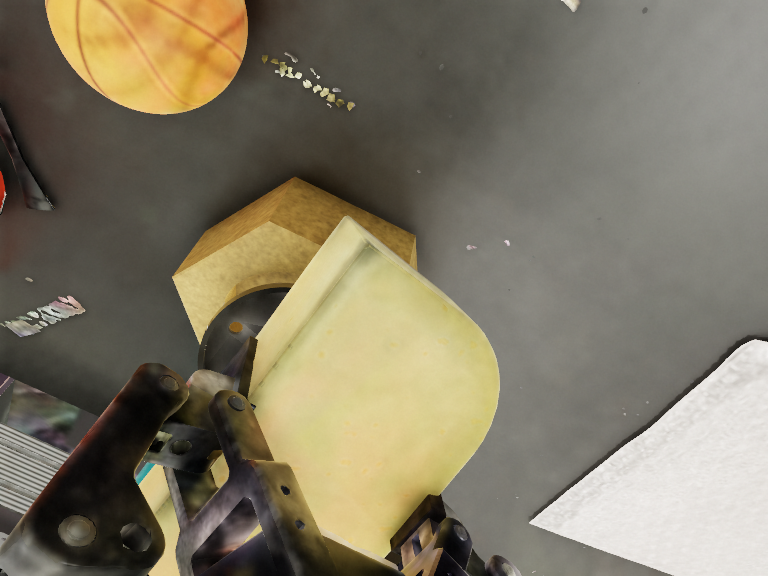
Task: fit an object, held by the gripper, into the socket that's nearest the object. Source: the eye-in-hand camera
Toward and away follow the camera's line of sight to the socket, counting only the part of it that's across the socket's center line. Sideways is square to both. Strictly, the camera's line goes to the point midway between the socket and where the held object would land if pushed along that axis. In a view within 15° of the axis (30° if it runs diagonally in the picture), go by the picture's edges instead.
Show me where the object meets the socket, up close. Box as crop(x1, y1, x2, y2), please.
crop(130, 206, 500, 576)
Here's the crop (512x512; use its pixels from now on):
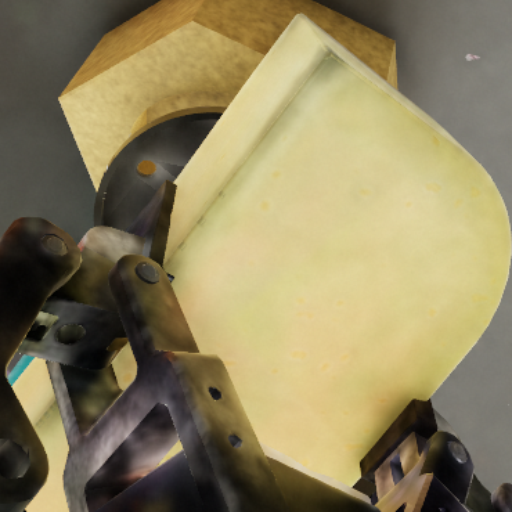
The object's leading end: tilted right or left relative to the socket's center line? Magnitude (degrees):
Left, 9 degrees
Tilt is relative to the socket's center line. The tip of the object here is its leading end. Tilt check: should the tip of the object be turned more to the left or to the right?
right
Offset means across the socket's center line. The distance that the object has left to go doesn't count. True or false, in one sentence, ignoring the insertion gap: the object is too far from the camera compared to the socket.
False, it is not too far from the camera.
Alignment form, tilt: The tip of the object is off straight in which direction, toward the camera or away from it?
The tip is off straight by 27° away from the camera.
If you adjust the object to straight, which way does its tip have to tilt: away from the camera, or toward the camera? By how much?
Toward the camera, 27 degrees
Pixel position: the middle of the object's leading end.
(211, 210)
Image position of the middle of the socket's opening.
(230, 175)
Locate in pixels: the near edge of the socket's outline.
(260, 102)
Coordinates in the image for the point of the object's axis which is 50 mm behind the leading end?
(210, 295)
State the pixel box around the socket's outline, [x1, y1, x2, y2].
[127, 91, 334, 246]
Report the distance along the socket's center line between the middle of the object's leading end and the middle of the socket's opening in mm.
19 mm
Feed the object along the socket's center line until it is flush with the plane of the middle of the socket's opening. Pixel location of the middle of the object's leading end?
(228, 169)
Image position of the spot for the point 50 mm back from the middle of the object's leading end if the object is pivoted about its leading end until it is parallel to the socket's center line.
(155, 347)
